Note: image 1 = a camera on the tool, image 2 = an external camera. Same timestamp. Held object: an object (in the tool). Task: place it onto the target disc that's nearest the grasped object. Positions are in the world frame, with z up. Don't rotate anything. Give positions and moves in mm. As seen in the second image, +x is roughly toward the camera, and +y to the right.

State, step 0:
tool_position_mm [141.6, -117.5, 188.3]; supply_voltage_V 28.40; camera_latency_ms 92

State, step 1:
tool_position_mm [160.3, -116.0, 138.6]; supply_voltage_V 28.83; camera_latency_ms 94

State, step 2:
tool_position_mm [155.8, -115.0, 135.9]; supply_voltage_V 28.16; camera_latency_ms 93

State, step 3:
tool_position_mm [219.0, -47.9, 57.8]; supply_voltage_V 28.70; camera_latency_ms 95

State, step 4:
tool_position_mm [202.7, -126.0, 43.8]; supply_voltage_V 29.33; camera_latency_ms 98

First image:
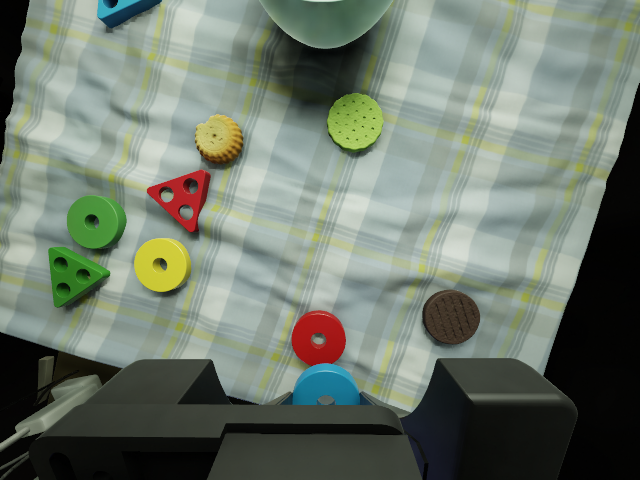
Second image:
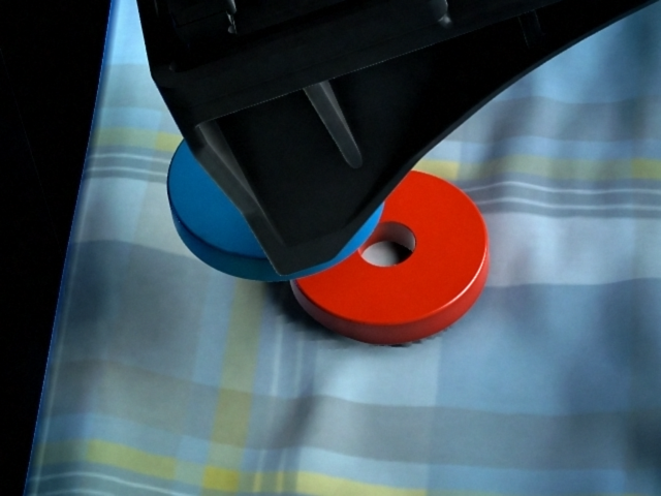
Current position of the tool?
[202.7, -126.0, 43.8]

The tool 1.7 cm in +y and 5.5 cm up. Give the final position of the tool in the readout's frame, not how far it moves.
[202.7, -109.0, 98.8]

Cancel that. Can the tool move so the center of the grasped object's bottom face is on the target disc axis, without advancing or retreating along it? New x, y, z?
[195.9, -104.0, 43.8]
